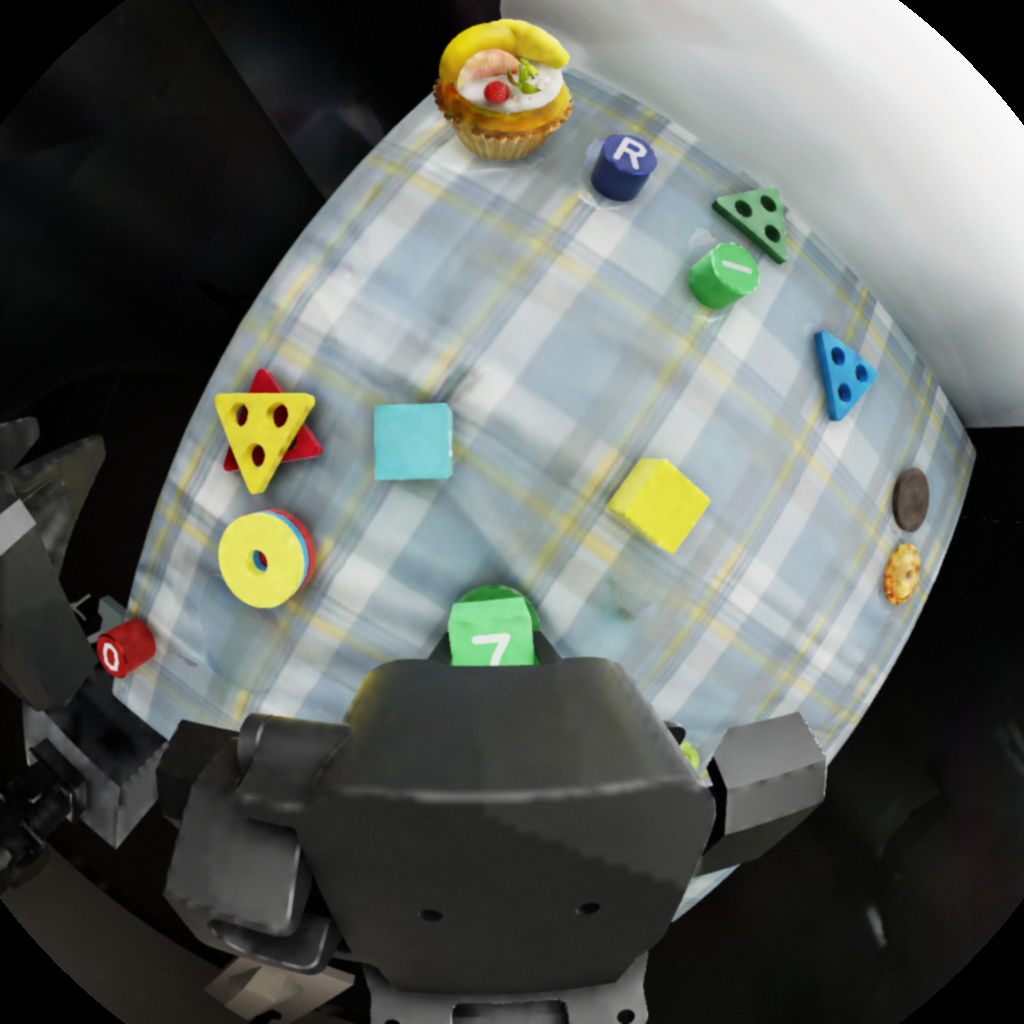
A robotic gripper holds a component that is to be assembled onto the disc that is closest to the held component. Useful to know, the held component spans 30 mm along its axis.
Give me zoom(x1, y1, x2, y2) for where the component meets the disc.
zoom(350, 490, 580, 720)
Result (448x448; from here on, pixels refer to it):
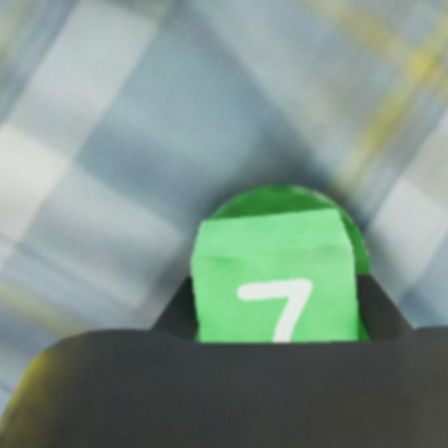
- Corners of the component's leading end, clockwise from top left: (200, 220), (337, 206), (349, 334), (216, 347)
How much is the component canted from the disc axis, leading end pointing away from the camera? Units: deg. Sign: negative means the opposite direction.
5
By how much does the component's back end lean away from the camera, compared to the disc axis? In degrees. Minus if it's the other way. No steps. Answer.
-5
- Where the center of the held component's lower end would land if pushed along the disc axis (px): (274, 247)
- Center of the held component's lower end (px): (275, 279)
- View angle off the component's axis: 18°
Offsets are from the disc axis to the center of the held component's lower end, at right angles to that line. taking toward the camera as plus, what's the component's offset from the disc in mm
+8.1 mm
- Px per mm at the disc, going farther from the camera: 3.7
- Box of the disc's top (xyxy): [192, 192, 370, 356]
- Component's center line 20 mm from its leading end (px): (277, 310)
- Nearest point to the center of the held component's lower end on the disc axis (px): (283, 311)
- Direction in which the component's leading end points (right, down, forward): [-0.06, -0.04, 1.00]
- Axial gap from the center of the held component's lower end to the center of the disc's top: 19.9 mm
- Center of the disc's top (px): (281, 278)
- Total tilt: 5°
